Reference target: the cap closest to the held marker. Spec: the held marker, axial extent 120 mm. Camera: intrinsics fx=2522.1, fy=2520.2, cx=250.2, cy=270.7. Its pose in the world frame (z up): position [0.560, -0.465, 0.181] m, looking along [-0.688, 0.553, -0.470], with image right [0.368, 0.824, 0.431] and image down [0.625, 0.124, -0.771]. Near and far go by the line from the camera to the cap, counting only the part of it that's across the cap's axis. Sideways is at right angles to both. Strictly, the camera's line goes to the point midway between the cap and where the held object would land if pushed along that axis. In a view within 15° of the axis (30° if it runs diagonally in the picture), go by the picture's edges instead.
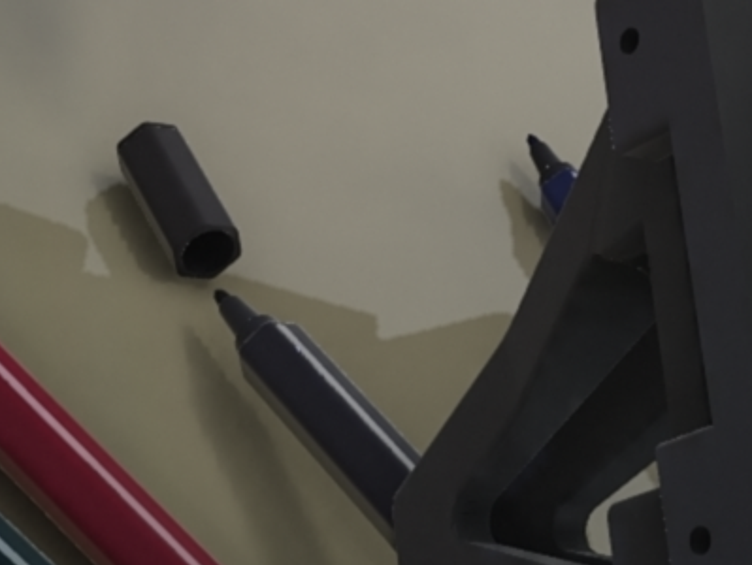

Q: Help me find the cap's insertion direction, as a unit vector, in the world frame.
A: [-1.00, 0.00, 0.00]
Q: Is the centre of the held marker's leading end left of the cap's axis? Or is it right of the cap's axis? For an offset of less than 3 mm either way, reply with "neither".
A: neither
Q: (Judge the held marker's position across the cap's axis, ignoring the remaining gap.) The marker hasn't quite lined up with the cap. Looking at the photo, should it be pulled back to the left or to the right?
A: It should be pulled back to the right.
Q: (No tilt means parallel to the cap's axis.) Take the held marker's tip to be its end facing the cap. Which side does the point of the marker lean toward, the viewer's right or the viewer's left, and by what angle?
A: The viewer's left, 8°
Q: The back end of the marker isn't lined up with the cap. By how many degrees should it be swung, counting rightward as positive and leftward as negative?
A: -8°
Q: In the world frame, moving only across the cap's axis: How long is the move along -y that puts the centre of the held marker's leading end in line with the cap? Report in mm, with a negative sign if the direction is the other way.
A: -2.9
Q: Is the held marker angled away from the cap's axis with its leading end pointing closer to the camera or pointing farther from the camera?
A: farther
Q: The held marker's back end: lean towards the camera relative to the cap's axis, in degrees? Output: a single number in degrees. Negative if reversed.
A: 6
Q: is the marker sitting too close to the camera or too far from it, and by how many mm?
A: too close to the camera, 2.3 mm
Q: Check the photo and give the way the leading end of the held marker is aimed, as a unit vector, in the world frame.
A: [-0.98, -0.01, -0.18]
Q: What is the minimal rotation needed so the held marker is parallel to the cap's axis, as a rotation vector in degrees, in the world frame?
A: [0, 10, -1]
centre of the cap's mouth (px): [208, 252]
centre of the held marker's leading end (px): [215, 290]
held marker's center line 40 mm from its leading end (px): [348, 436]
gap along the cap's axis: 9.6 mm
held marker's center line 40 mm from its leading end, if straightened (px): [322, 479]
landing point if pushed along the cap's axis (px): [192, 249]
